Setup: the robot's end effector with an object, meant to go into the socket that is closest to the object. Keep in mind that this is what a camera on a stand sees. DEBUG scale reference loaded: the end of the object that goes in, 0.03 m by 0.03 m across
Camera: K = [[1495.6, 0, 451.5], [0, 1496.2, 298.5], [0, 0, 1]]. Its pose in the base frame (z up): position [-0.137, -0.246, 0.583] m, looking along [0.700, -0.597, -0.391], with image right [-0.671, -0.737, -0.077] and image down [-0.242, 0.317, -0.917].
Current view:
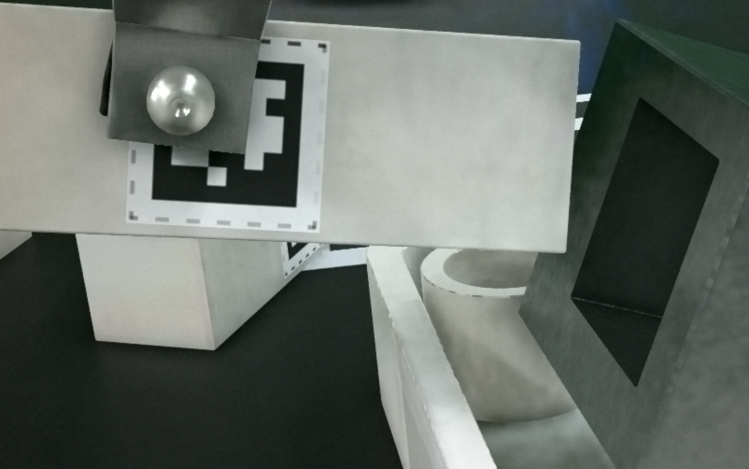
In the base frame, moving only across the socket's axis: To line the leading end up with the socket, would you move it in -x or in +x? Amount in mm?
17.0 mm -x
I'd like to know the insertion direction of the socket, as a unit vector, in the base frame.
[-0.47, -0.80, -0.37]
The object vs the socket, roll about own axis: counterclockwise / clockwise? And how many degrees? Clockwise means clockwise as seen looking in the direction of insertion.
13° counterclockwise
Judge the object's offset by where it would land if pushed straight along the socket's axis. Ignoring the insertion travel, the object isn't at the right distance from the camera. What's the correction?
Bring it closer to the camera.
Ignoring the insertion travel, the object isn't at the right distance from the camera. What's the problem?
It's too far from the camera.
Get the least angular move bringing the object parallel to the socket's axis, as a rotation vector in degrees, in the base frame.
[9, -7, 3]
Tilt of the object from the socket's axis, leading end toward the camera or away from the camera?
toward
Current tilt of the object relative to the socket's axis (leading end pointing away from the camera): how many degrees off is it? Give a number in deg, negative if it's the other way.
-6
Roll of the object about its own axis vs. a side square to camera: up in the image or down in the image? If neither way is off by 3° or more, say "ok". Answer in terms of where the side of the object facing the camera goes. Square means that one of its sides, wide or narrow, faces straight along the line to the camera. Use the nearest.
ok
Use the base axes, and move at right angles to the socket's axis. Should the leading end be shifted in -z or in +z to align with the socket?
-z
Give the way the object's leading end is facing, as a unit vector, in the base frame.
[-0.55, -0.82, -0.18]
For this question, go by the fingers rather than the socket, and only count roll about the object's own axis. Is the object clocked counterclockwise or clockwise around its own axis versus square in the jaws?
counterclockwise
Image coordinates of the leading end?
(549, 143)
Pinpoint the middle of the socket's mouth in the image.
(638, 235)
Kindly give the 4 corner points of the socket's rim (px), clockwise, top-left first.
(639, 95), (720, 160), (636, 388), (569, 297)
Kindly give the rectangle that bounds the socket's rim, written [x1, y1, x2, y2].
[569, 95, 720, 388]
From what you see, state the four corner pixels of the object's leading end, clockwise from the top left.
(533, 44), (581, 40), (566, 253), (521, 231)
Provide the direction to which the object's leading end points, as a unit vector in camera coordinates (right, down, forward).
[0.98, 0.03, 0.17]
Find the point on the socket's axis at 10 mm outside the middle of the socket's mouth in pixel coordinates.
(573, 220)
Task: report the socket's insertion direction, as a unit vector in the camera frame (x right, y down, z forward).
[0.94, 0.20, 0.29]
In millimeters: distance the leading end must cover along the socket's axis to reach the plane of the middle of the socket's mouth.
9.5 mm
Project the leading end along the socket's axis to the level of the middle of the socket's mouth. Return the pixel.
(606, 157)
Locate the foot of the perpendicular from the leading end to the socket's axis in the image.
(576, 221)
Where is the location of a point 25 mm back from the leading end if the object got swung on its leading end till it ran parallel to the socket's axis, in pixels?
(392, 103)
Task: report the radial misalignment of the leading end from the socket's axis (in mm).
21.6
